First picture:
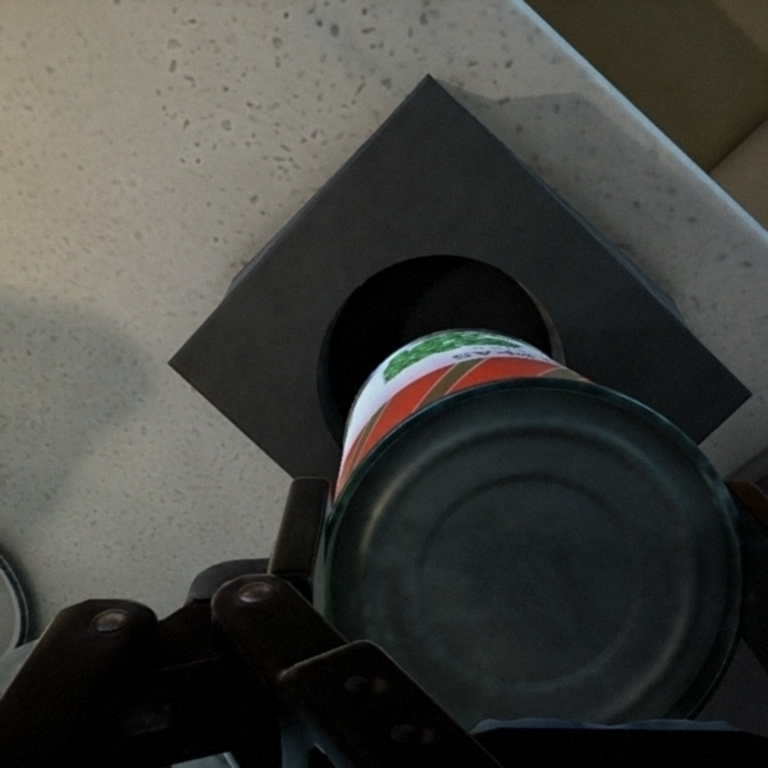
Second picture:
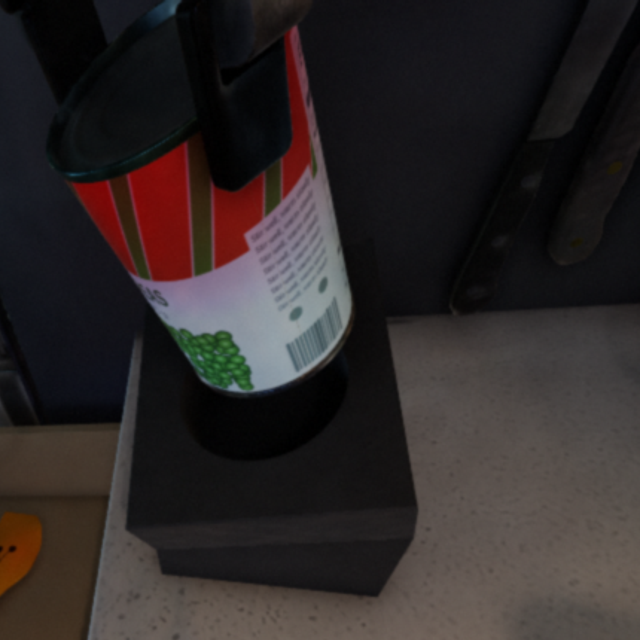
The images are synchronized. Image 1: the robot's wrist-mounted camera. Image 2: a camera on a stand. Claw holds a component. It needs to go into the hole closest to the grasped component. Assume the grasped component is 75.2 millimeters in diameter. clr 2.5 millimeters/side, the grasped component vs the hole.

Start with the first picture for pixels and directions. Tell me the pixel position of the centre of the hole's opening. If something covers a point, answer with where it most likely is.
(440, 380)
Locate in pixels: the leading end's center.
(466, 450)
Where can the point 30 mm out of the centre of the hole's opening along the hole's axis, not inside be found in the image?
(441, 398)
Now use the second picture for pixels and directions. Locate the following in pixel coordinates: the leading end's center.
(265, 327)
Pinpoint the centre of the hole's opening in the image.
(257, 385)
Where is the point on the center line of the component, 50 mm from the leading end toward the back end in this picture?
(229, 243)
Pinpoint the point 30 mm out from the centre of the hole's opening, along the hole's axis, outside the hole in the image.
(242, 347)
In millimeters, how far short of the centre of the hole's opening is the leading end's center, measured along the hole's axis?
17.5 mm
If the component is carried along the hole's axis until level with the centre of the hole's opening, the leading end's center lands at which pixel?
(273, 350)
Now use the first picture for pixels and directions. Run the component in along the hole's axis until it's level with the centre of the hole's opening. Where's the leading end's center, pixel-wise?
(463, 436)
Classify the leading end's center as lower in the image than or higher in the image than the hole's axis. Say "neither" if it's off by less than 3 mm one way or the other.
Lower
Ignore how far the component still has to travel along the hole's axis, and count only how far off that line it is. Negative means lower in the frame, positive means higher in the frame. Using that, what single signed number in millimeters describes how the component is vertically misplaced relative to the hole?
-18.6 mm
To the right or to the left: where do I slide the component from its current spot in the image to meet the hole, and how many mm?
To the left, 7.9 mm
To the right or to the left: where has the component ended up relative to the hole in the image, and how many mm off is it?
To the right, 7.9 mm
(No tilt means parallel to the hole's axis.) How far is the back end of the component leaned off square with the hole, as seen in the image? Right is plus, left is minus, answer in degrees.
3.3°
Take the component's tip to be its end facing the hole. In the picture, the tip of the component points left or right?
left
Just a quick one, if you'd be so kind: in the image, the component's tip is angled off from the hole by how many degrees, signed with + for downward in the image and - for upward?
+2.2°
